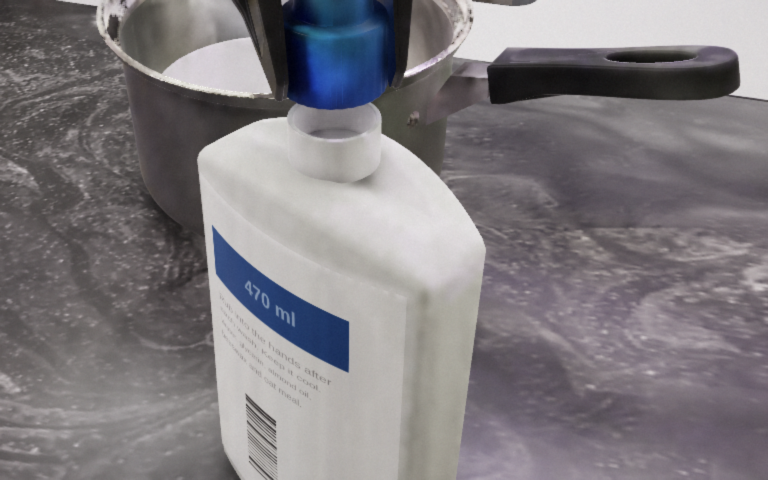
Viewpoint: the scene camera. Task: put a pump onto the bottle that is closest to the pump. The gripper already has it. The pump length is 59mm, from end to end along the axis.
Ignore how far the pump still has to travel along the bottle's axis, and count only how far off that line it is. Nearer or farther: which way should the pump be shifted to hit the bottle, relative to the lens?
Nearer

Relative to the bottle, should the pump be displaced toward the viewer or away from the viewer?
Toward the viewer

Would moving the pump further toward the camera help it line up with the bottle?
Yes
